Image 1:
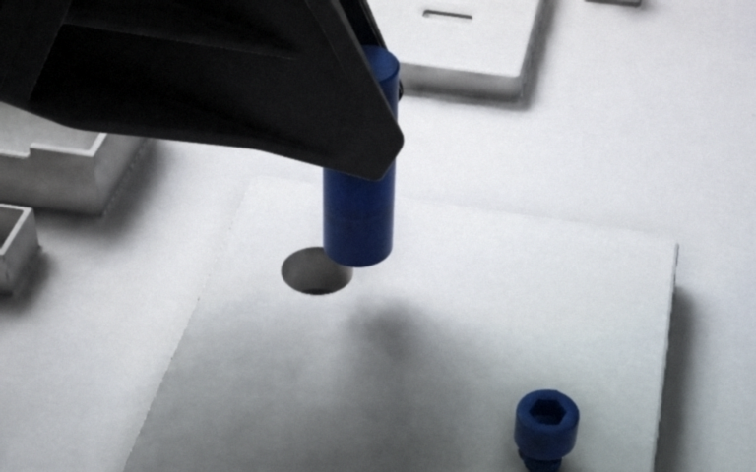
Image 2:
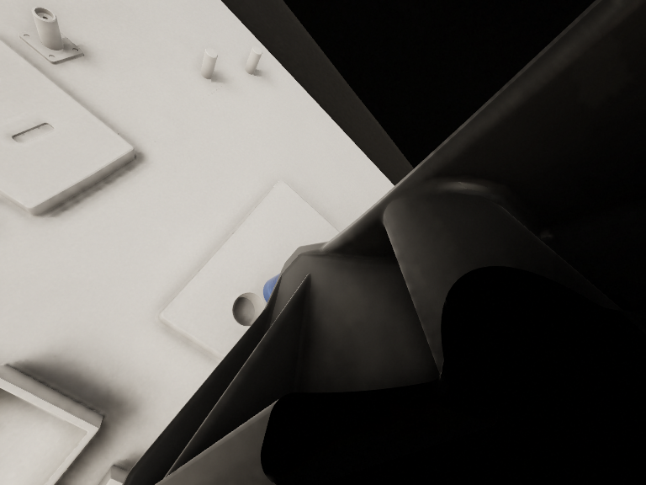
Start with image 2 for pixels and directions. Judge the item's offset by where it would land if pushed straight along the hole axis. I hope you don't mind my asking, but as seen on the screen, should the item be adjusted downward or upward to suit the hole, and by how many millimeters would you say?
Downward, 2.3 mm

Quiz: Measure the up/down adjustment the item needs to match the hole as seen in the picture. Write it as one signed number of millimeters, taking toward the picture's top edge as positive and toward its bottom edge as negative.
-2.3 mm

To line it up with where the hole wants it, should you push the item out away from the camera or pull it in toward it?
Pull in

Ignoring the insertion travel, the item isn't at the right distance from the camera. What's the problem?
It's too far from the camera.
